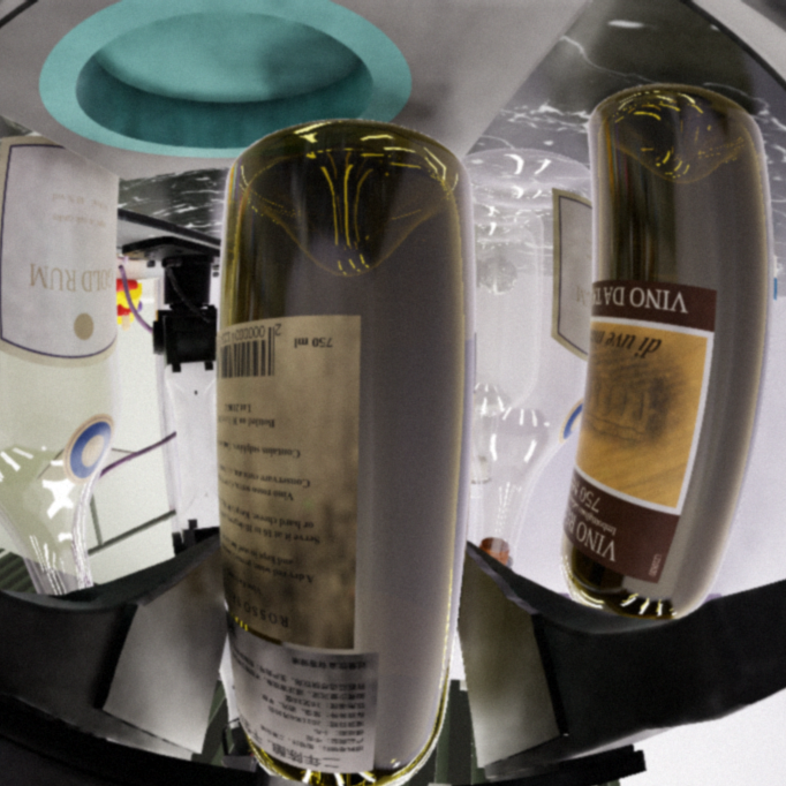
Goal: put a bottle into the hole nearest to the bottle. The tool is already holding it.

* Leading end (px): (349, 178)
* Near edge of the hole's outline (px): (200, 12)
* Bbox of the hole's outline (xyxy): [75, 11, 373, 148]
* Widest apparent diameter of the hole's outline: 298 px
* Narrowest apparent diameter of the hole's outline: 137 px
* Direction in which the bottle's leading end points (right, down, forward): [0.02, -0.99, -0.11]
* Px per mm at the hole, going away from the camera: 1.7
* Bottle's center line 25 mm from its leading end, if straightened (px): (347, 252)
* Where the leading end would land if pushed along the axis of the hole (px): (349, 138)
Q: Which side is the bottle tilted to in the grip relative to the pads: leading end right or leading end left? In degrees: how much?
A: 0°
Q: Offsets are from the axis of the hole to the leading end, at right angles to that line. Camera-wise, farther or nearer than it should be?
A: Farther
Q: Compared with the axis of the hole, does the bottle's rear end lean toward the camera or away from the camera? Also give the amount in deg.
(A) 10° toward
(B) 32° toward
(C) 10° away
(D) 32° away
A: A
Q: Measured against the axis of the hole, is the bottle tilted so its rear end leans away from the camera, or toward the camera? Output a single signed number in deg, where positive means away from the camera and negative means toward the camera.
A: -10
